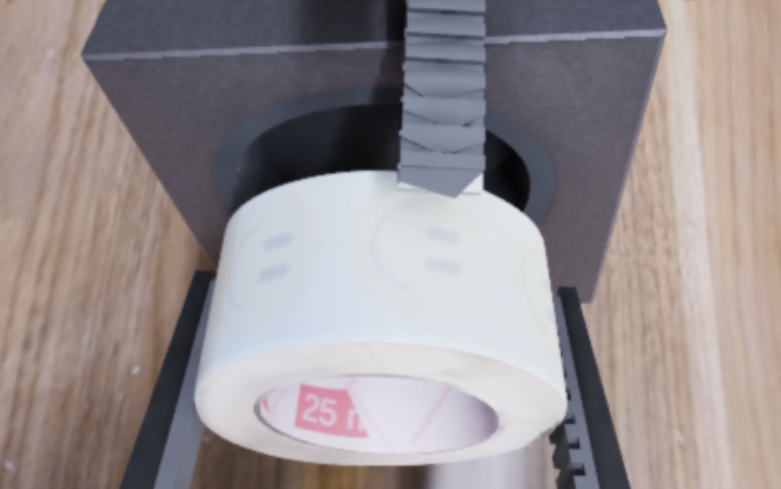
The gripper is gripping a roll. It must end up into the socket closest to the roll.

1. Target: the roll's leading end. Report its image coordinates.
(381, 256)

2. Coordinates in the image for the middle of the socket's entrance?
(381, 194)

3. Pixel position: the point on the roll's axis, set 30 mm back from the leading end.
(375, 418)

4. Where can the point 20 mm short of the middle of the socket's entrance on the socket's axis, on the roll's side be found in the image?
(377, 280)

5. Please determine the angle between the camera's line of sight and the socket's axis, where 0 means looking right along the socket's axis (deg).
60 deg

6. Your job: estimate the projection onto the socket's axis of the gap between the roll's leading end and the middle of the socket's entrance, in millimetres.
16.3 mm

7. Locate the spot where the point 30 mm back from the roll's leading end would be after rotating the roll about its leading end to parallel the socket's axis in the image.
(375, 418)

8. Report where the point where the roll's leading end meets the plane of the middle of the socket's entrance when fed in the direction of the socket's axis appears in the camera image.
(384, 187)

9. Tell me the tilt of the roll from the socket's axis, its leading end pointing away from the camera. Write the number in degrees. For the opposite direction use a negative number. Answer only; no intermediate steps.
0

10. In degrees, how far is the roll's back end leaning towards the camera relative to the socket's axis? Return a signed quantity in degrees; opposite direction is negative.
0

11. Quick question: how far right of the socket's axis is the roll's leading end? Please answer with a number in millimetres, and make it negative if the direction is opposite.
0.7

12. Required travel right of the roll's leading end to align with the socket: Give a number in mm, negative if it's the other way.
-0.7

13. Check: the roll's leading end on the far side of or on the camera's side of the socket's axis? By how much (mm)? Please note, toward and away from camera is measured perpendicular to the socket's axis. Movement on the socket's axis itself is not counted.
Camera's side, 3.2 mm

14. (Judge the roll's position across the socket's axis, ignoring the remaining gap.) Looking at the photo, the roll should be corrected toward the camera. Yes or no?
No
